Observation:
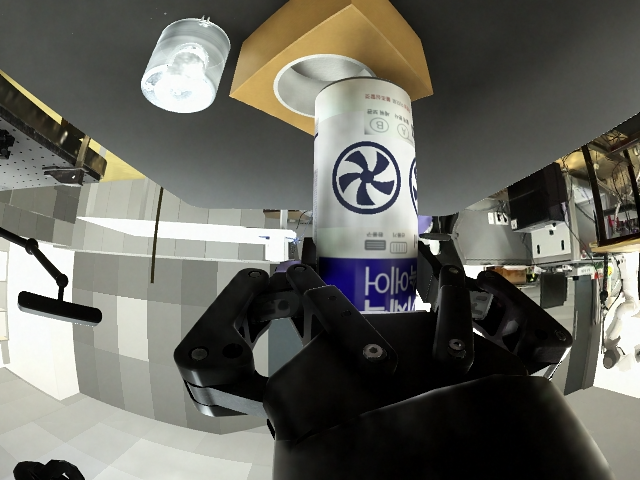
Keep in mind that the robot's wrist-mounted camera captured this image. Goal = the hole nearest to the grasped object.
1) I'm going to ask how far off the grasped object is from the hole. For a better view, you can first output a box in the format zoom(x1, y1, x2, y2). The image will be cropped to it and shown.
zoom(190, 20, 550, 380)
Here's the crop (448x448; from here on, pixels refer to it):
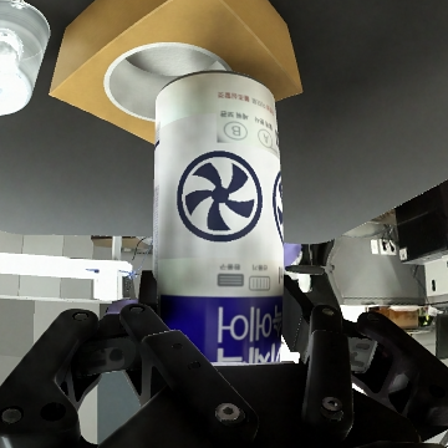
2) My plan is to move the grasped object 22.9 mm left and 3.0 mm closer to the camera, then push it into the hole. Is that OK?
Not yet. Tilt the grasped object's rear end 7° closer to the camera, pivoting on its leading end. Then make that move, and push it straight in.
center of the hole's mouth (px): (170, 88)
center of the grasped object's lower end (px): (215, 100)
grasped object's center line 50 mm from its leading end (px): (217, 192)
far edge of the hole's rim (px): (173, 120)
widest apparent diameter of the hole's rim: 122 px
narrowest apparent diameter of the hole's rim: 74 px
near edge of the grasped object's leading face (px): (218, 68)
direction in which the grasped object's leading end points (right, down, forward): [0.02, -1.00, 0.02]
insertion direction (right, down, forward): [0.03, -0.99, 0.15]
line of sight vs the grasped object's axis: 60°
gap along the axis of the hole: 5.9 mm
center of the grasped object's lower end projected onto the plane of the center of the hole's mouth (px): (214, 91)
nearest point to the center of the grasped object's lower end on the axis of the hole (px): (169, 96)
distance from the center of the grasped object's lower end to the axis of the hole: 23.1 mm
